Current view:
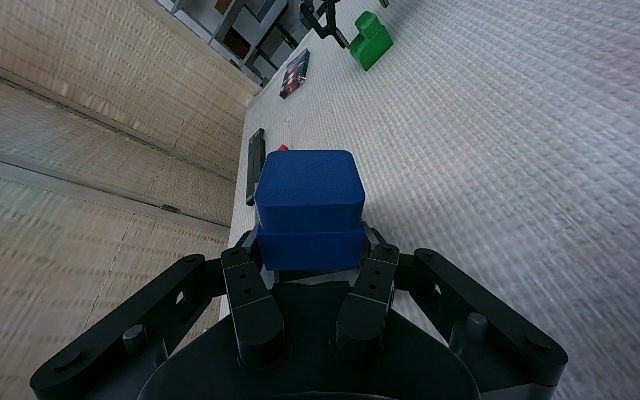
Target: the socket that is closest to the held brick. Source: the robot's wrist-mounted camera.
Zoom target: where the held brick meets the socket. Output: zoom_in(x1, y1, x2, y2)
zoom_in(190, 100, 410, 320)
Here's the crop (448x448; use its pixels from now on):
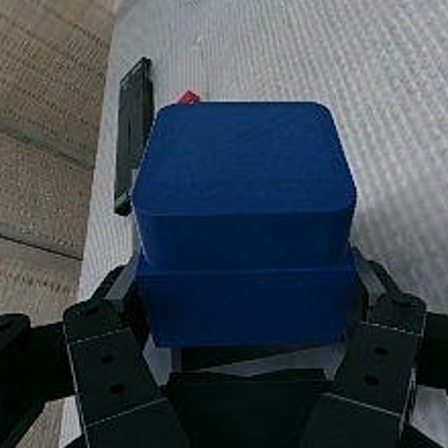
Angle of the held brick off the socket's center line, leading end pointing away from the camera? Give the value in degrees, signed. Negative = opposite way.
-9
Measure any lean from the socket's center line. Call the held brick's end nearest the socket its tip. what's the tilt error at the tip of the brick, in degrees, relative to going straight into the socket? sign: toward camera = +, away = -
+9°
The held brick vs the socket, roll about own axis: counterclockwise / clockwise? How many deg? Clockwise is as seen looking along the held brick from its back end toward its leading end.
Clockwise, 9 deg
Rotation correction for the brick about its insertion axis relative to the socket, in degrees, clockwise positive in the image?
-9
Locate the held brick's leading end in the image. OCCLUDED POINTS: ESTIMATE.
(247, 273)
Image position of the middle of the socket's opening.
(246, 281)
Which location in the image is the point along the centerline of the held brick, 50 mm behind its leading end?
(245, 170)
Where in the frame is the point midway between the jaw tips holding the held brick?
(247, 275)
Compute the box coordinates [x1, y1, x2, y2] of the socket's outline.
[164, 211, 345, 374]
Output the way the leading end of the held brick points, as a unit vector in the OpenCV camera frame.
[-0.01, 0.76, 0.65]
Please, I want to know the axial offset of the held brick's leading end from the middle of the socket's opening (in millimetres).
7.8 mm
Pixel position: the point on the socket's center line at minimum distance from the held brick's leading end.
(246, 271)
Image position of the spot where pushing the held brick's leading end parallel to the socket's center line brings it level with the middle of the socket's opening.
(248, 283)
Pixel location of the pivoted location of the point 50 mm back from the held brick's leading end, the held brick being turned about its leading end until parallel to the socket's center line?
(246, 187)
